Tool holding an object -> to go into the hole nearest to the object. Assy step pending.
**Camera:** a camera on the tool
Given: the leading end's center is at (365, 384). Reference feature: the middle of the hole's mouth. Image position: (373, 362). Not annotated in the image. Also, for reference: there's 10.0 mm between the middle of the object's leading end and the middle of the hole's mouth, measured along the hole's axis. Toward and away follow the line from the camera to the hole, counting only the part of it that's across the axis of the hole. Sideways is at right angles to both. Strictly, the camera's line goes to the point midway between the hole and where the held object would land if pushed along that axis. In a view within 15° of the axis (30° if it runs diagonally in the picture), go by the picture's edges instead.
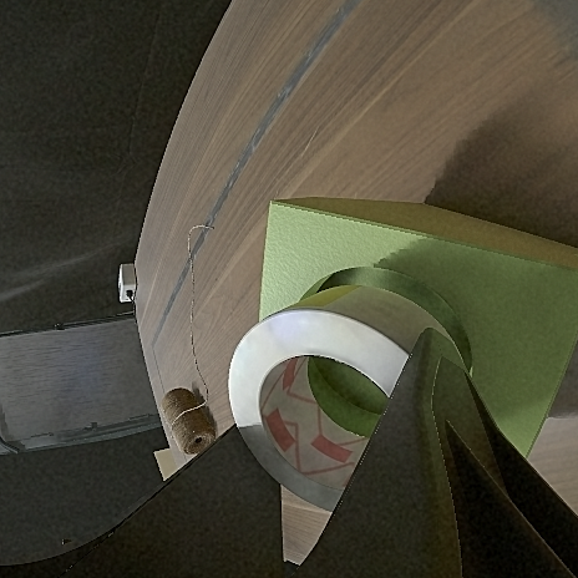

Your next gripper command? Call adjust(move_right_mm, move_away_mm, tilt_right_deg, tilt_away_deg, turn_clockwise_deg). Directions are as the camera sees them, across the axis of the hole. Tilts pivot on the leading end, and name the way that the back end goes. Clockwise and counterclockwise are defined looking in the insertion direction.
adjust(-1.8, -2.7, 4, 0, 0)
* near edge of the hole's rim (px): (423, 283)
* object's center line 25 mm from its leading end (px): (331, 424)
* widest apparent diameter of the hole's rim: 193 px
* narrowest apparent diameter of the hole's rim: 164 px
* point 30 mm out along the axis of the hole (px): (341, 408)
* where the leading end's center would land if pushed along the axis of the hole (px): (374, 371)
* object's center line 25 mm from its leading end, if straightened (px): (336, 428)
